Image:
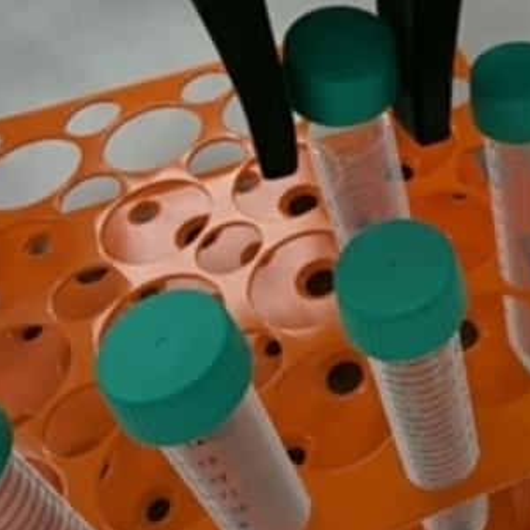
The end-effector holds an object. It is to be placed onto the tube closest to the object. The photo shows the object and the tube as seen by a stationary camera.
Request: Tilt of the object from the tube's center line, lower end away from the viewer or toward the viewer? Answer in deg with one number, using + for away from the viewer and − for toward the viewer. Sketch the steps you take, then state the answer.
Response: Lower end at [340, 84]
10 mm back along its center line: [339, 46]
If it were straight, that would be at [330, 41]
The difference has a component of 5.9 px toward the viewer
At about 3.29 px/mm, that's 5.9 / 3.29 = 1.8 mm
Its rear end leans asin(1.8 / 10) = 10° that way, so its lower end points away from the viewer
Answer: 10
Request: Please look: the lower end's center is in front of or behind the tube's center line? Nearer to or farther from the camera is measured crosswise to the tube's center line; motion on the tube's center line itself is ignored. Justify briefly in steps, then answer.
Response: Lower end at [340, 84], tube at [348, 130]
Gap along the axis ≈ 9.5 mm
Pushed straight on, it lands at [350, 120]
Its miss has a component of 8.9 px away from the viewer
Scale that way ≈ 3.42 px/mm
Offset = 8.9 / 3.42 = 2.6 mm
Answer: Behind
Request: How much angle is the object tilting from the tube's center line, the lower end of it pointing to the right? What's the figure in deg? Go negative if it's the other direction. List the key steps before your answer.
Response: Lower end at [340, 84]
10 mm back along its center line: [339, 46]
If it were straight, that would be at [330, 41]
The difference has a component of 8.1 px to the right
At about 5.68 px/mm, that's 8.1 / 5.68 = 1.4 mm
Its rear end leans asin(1.4 / 10) = 8° that way, so its lower end points to the left
Answer: -8
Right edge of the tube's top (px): [390, 119]
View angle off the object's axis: 42 degrees
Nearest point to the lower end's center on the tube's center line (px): [339, 93]
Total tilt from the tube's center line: 13 degrees
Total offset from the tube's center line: 2.7 mm
